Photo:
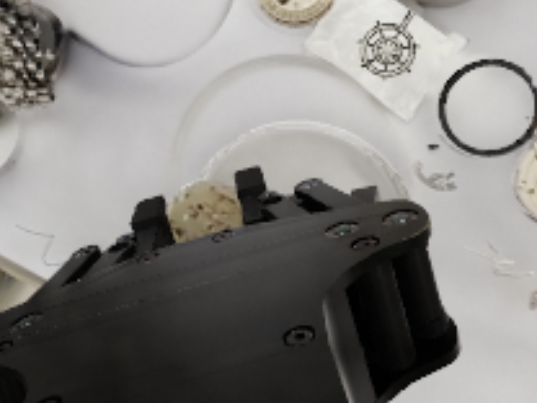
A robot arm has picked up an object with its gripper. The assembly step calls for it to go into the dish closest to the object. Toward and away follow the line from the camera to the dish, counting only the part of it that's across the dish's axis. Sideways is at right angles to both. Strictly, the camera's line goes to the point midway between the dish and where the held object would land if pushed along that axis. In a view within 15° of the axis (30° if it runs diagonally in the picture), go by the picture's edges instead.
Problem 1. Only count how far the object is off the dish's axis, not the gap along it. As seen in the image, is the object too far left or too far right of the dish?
Too far left
